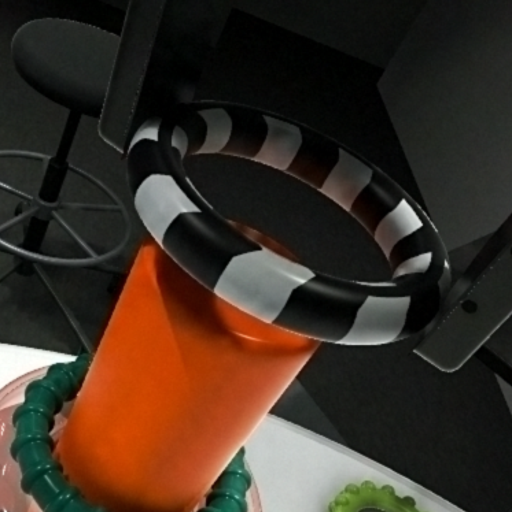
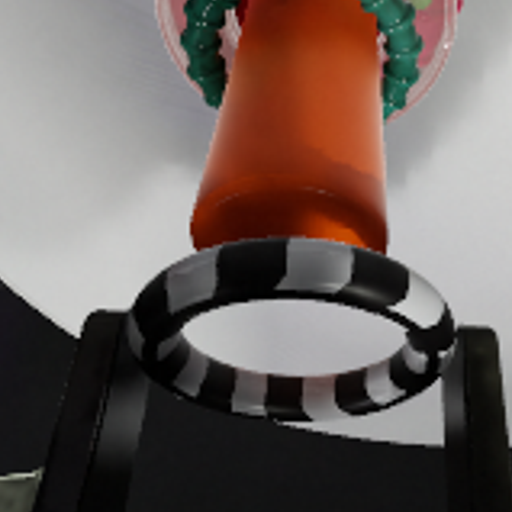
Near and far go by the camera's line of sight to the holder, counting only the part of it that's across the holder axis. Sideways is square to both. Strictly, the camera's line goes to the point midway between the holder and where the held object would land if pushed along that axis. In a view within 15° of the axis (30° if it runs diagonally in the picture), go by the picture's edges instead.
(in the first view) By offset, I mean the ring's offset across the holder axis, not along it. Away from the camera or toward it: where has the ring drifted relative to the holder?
Toward it

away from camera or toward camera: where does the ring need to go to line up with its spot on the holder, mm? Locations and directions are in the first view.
away from camera, 5.0 mm

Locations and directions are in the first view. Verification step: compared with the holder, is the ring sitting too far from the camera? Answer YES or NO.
NO

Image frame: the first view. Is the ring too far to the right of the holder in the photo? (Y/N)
Y
